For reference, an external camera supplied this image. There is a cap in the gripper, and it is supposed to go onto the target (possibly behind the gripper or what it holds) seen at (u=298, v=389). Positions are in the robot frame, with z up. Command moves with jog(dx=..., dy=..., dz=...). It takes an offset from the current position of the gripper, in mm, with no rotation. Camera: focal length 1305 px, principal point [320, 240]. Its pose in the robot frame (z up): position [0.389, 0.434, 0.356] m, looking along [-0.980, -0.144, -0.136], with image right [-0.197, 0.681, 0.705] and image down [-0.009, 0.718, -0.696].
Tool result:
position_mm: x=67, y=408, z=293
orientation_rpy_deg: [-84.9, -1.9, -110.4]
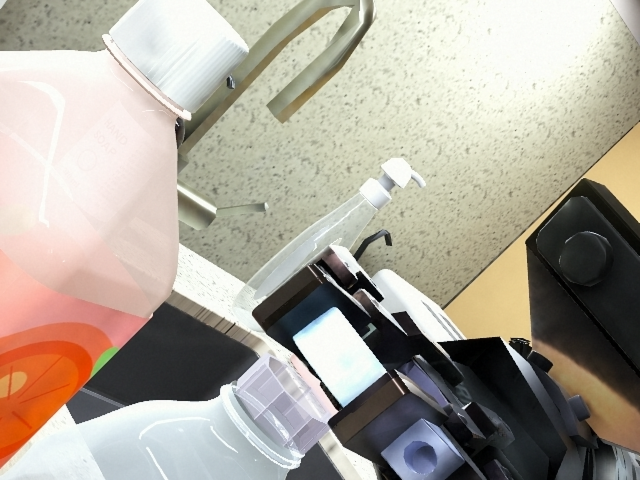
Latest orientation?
[-84.9, -1.9, -110.4]

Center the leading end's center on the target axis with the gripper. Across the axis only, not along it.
jog(dx=-3, dy=-5, dz=0)
